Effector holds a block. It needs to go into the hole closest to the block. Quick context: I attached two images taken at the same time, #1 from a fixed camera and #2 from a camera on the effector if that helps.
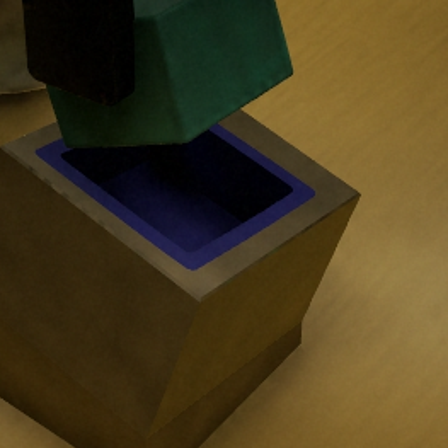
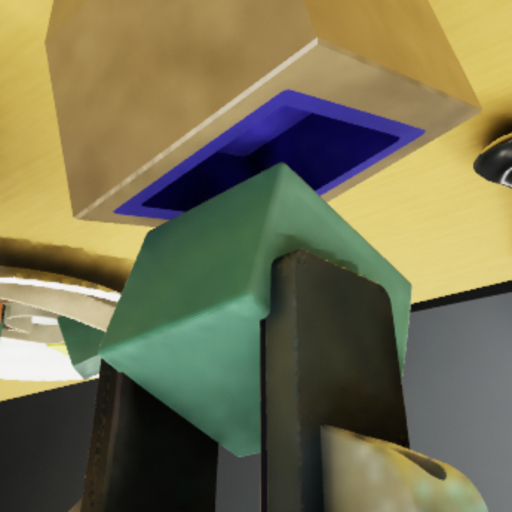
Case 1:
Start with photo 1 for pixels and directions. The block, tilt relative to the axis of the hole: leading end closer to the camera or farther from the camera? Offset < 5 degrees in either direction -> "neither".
Closer
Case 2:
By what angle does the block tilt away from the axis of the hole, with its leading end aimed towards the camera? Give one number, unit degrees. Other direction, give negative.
12
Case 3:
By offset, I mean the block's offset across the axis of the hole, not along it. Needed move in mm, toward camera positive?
-1.9 mm
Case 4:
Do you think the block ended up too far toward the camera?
Yes
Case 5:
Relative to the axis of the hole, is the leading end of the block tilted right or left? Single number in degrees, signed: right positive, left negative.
34
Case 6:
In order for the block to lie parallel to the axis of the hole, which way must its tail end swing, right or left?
Right
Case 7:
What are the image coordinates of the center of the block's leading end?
(181, 114)
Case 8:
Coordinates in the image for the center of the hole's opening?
(180, 173)
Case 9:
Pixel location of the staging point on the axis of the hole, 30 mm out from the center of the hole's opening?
(222, 54)
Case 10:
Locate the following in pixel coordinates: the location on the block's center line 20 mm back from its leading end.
(153, 19)
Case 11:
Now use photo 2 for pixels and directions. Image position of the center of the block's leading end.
(275, 252)
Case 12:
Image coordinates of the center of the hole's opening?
(274, 171)
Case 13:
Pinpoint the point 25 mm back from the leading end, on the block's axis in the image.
(241, 381)
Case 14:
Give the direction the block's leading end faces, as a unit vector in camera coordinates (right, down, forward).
[0.24, -0.60, 0.76]
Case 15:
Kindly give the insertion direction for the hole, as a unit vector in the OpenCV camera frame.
[-0.27, -0.83, 0.50]
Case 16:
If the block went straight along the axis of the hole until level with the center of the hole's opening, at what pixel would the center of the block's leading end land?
(252, 178)
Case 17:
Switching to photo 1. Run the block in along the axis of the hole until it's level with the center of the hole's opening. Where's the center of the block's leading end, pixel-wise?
(161, 172)
